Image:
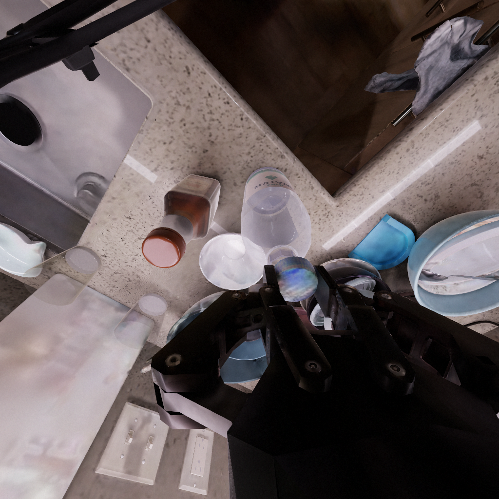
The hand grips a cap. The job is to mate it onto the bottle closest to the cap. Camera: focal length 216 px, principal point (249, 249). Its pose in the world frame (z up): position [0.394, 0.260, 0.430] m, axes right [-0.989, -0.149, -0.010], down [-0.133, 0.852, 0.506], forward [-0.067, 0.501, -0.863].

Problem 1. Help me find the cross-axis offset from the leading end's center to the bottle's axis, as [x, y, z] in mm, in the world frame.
[3.4, 5.9, 0.0]

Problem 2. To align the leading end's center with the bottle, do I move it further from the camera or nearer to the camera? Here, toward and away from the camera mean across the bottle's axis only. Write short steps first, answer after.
Leading end at (292, 273), bottle at (284, 268)
Gap along the axis ≈ 14.0 mm
Pushed straight on, it lands at (289, 263)
Its miss has a component of 3.8 px nearer to the camera
Scale that way ≈ 0.98 px/mm
Offset = 3.8 / 0.98 = 3.9 mm
=> further

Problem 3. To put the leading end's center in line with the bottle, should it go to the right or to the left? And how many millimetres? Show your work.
Leading end at (292, 273), bottle at (284, 268)
Gap along the axis ≈ 14.0 mm
Pushed straight on, it lands at (289, 263)
Its miss has a component of 6.8 px to the right
Scale that way ≈ 1.21 px/mm
Offset = 6.8 / 1.21 = 5.6 mm
=> left, 5.6 mm

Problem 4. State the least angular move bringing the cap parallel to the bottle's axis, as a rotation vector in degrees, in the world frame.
[1, 0, 0]

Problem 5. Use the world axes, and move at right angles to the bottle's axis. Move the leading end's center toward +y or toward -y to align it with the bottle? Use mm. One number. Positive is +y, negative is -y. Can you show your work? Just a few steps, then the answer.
Move to the right ≈ -5.6 mm, along [-0.91, -0.42, 0.00]
Move further from the camera ≈ 3.9 mm, along [-0.42, 0.91, 0.00]
y: -5.6 × -0.42 + 3.9 × 0.91 = 5.9 mm
=> 5.9
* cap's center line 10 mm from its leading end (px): (294, 282)
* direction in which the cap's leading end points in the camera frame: [0.01, -0.52, 0.85]
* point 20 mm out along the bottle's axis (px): (287, 284)
